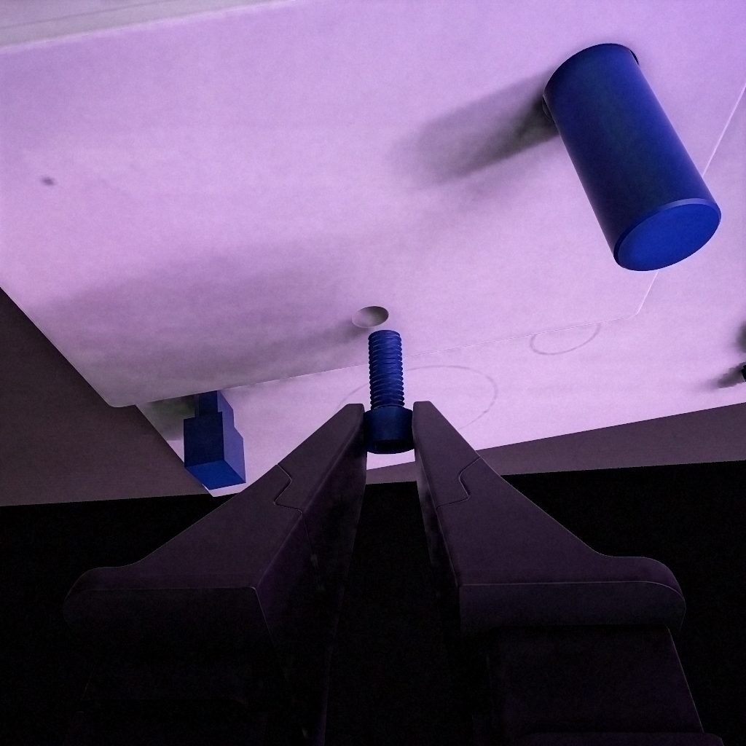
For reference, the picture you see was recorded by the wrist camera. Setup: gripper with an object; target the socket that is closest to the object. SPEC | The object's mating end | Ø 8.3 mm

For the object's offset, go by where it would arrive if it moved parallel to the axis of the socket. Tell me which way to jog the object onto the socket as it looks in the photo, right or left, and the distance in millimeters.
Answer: Left, 3 millimeters
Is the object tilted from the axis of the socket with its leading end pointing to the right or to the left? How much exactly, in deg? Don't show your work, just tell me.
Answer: 7° right
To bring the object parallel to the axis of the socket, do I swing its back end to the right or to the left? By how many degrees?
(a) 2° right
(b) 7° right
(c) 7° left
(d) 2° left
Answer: b
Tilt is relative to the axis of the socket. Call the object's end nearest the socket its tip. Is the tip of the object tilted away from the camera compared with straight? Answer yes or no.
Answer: no
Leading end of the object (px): (384, 336)
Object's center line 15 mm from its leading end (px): (387, 394)
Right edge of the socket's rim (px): (388, 314)
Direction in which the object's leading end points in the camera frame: [-0.04, -0.93, 0.37]
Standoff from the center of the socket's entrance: 6 mm
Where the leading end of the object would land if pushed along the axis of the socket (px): (380, 315)
